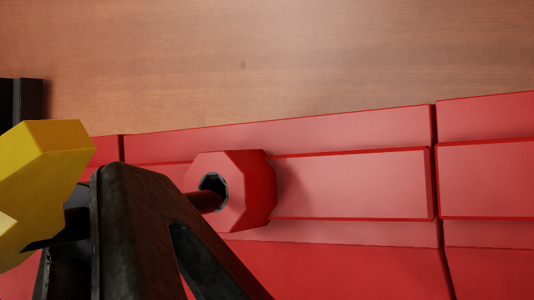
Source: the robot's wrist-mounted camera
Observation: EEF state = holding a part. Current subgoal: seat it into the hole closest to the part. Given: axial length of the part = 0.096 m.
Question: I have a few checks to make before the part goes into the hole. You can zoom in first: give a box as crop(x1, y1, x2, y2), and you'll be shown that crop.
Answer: crop(150, 130, 260, 240)
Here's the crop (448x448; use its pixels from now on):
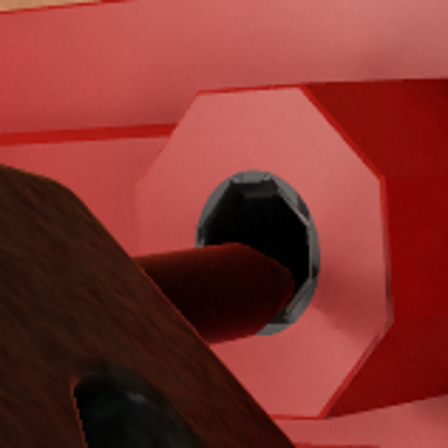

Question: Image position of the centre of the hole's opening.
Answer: [256, 253]

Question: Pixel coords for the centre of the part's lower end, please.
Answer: [278, 283]

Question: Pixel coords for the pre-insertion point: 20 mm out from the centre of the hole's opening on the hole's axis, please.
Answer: [31, 279]

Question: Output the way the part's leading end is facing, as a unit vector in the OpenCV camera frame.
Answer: [0.38, 0.00, 0.92]

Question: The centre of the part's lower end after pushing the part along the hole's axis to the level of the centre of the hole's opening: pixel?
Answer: [298, 281]

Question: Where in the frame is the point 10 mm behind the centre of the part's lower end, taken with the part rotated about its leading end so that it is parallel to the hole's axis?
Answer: [170, 298]

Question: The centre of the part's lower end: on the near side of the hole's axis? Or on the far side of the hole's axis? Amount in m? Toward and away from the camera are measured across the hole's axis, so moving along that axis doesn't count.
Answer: 0.0033 m to the near side

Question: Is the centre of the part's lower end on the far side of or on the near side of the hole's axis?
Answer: Near side

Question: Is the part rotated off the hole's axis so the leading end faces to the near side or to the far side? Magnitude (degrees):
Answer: 14° to the far side

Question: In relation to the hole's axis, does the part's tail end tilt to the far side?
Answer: No
